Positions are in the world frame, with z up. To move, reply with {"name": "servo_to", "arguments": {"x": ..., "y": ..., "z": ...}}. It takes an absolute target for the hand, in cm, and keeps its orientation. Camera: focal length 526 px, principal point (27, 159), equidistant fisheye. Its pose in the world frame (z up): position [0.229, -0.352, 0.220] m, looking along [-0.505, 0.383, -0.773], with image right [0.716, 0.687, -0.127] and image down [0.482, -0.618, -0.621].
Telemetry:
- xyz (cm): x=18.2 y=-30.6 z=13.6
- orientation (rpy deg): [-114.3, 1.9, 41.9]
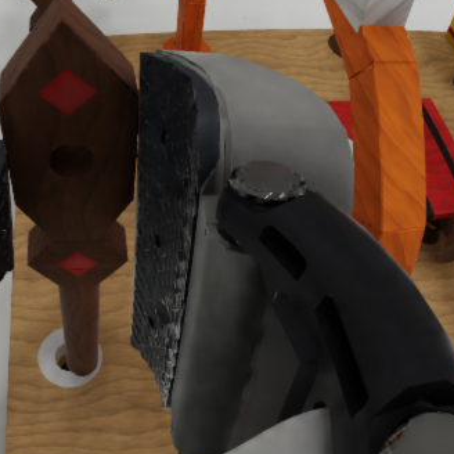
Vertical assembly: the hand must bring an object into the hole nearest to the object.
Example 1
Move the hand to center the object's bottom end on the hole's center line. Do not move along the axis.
{"name": "servo_to", "arguments": {"x": 17.5, "y": -30.5, "z": 13.6}}
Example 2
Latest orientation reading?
[-114.3, 1.9, 41.9]
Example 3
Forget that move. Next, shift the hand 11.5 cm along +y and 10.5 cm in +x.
{"name": "servo_to", "arguments": {"x": 28.7, "y": -19.1, "z": 13.6}}
